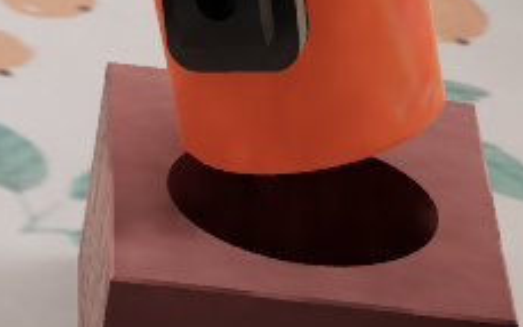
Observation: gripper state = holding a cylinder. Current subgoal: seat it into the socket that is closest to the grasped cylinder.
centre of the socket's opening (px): (302, 198)
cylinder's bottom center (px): (313, 122)
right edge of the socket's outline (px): (438, 223)
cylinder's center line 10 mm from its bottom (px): (304, 67)
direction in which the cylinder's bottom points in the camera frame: [0.20, 0.90, 0.40]
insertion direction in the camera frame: [-0.12, 0.86, 0.50]
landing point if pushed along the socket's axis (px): (305, 169)

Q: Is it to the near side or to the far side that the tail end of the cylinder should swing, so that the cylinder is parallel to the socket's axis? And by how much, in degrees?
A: near side, 3°

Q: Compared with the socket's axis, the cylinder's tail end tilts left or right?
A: left

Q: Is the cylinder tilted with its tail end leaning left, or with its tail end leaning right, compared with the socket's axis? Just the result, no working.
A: left

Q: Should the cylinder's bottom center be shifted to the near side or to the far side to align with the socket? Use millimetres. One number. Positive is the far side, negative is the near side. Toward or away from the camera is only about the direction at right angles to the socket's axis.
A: -10.6

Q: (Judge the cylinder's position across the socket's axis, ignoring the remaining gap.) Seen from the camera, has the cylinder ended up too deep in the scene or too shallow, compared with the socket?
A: Too deep
